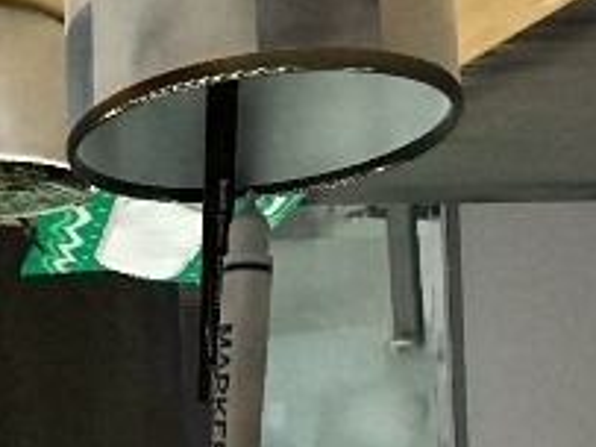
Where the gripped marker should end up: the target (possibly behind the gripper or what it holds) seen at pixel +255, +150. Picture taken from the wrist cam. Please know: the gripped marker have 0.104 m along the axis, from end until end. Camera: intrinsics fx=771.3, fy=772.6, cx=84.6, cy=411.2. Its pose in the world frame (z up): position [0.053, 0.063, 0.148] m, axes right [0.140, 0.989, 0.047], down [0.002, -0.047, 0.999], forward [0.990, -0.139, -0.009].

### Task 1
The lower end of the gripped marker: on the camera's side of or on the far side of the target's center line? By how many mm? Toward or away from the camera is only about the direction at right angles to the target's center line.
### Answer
Far side, 17.0 mm

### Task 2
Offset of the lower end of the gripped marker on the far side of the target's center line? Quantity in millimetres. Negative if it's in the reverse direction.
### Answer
17.0

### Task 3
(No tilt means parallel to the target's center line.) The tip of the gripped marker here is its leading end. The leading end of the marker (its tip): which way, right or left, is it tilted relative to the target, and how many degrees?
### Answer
Right, 5.2°

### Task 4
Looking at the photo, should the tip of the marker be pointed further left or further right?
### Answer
It should be pointed further left.

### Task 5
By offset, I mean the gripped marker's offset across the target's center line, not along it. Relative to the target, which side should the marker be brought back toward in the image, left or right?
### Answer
Right

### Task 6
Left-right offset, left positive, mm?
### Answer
1.3 mm

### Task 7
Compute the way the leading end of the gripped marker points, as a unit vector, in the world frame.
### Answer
[0.02, 0.09, -1.00]

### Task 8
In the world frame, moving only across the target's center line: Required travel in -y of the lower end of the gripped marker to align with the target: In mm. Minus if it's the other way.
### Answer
0.2

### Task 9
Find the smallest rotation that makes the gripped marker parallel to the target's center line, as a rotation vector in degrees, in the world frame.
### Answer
[-5, 1, 0]

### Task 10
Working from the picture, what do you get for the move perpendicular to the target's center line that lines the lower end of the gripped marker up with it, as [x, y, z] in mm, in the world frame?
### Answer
[-17.0, -0.2, 0.0]
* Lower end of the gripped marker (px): [250, 190]
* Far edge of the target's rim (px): [256, 198]
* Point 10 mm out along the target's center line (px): [257, 201]
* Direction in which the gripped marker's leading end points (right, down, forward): [0.05, -1.00, 0.02]
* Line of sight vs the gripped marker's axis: 72.7 deg
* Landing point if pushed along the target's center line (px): [249, 176]
